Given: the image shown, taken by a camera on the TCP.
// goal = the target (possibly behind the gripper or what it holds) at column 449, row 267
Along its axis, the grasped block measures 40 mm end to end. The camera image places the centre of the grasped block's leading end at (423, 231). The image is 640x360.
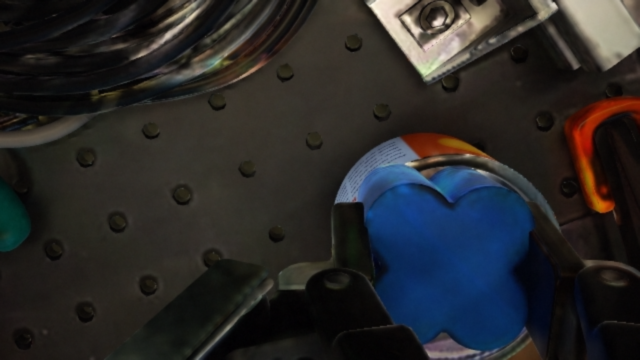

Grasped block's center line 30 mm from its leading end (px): (441, 258)
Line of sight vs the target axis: 21°
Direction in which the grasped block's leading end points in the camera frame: [0.01, -0.13, 0.99]
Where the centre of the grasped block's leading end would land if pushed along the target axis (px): (421, 228)
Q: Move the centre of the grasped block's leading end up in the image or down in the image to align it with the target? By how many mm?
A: Down, 11.5 mm
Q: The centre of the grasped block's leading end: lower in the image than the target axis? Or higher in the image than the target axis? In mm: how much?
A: Higher, 11.5 mm
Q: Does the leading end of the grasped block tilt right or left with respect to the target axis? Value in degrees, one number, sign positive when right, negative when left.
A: 1
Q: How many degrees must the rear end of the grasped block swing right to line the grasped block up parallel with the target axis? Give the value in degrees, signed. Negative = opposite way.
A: 1
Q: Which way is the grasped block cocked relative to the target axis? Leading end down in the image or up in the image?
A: Down
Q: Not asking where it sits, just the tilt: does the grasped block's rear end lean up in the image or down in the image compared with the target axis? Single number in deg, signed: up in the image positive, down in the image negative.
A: 3
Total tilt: 3°
